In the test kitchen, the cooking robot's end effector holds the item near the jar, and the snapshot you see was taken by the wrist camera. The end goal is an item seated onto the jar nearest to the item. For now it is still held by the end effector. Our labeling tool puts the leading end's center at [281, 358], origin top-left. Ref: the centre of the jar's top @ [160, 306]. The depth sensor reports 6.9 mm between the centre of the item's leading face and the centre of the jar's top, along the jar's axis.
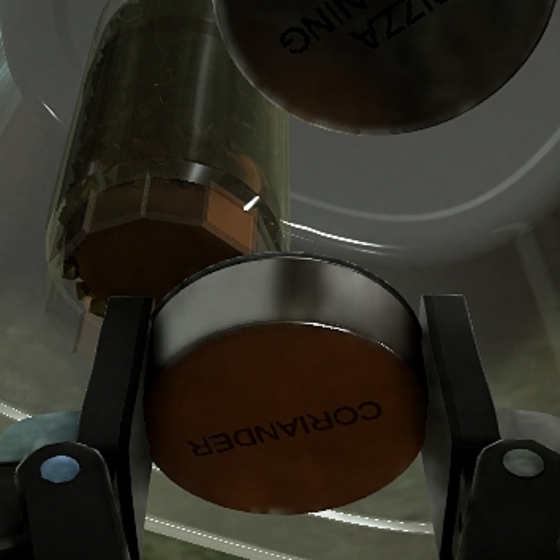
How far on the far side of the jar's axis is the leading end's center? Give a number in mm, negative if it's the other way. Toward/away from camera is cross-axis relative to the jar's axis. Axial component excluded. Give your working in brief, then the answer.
Leading end at [281, 358], jar at [160, 306]
Gap along the axis ≈ 6.9 mm
Pushed straight on, it lands at [281, 328]
Its miss has a component of 15.0 px further from the camera
Scale that way ≈ 4.64 px/mm
Offset = 15.0 / 4.64 = 3.2 mm
So: 3.2

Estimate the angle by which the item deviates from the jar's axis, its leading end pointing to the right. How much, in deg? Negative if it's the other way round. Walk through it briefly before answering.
Leading end at [281, 358]
10 mm back along its center line: [282, 405]
If it were straight, that would be at [281, 404]
The difference has a component of 0.9 px to the right
At about 6.64 px/mm, that's 0.9 / 6.64 = 0.1 mm
Its rear end leans asin(0.1 / 10) = 1° that way, so its leading end points to the left
So: -1
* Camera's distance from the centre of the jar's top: 18.4 cm
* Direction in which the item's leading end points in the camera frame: [0.02, -0.67, 0.74]
